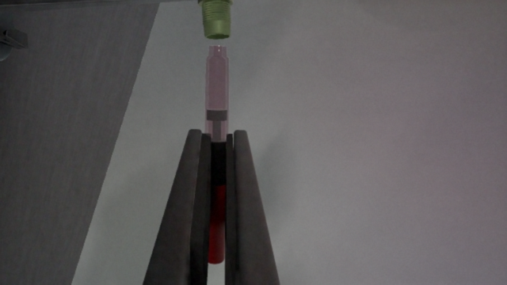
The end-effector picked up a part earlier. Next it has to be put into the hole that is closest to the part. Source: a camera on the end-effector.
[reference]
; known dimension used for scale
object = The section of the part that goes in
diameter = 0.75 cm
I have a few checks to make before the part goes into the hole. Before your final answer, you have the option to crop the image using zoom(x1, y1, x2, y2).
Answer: zoom(150, 0, 310, 160)
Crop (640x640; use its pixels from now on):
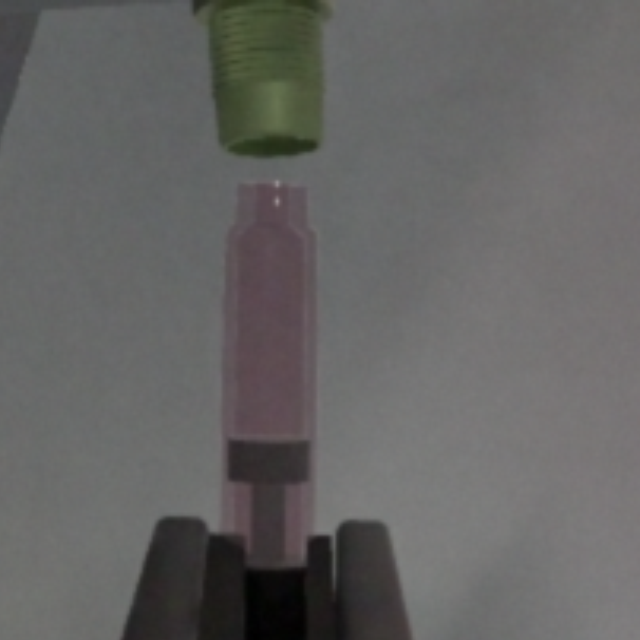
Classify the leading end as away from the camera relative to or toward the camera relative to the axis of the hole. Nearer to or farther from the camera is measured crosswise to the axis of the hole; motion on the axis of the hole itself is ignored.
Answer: Toward
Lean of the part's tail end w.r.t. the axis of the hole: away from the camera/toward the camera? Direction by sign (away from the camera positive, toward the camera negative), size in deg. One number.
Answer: 8
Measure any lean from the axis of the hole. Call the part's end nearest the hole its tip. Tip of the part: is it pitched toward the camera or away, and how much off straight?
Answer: Toward, 8°
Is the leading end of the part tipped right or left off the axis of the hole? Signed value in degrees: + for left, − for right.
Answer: -4
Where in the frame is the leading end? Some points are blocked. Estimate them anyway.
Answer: [272, 183]
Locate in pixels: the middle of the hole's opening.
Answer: [272, 147]
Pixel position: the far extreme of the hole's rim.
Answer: [272, 157]
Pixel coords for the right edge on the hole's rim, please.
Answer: [318, 145]
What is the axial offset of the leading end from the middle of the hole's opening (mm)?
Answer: 3
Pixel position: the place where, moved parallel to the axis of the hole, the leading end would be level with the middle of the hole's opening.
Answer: [270, 138]
